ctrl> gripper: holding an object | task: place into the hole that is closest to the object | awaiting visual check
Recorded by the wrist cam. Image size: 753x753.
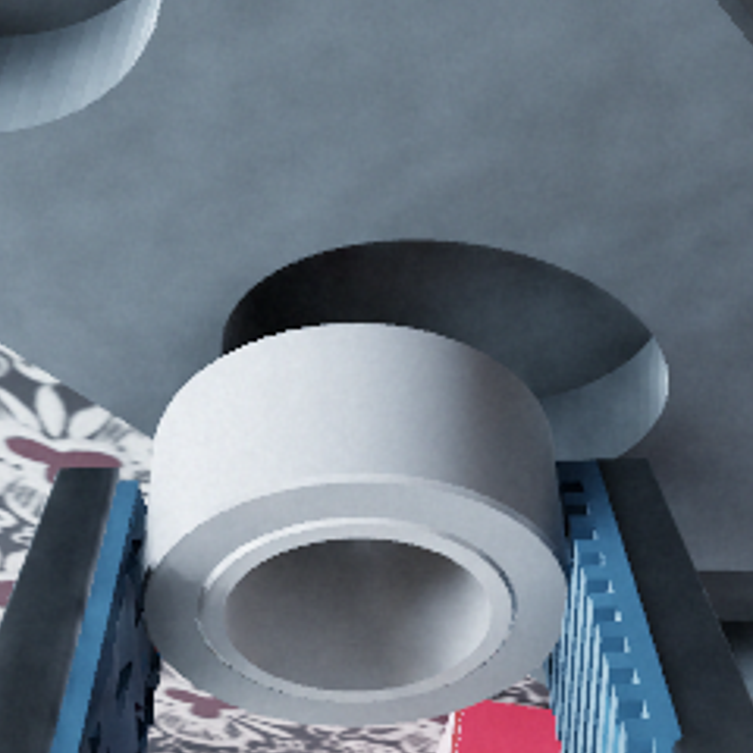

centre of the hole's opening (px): (441, 380)
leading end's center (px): (354, 462)
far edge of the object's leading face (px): (347, 580)
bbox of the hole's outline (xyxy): [221, 240, 667, 490]
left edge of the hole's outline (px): (221, 352)
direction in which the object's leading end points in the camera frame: [-0.02, -0.74, 0.67]
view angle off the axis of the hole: 57 degrees
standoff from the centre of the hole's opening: 6.6 mm
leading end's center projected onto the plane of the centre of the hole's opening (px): (362, 407)
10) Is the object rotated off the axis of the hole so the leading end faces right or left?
left
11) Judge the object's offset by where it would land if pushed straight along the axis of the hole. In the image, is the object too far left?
Yes
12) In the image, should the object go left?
No
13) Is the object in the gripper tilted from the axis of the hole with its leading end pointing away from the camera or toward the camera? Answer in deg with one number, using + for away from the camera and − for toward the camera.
11
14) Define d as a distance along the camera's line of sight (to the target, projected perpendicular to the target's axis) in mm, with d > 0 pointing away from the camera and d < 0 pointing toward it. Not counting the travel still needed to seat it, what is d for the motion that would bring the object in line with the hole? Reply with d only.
-6.7
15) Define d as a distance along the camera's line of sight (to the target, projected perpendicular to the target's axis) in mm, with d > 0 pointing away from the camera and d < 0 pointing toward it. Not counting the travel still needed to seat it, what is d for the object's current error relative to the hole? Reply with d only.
6.7
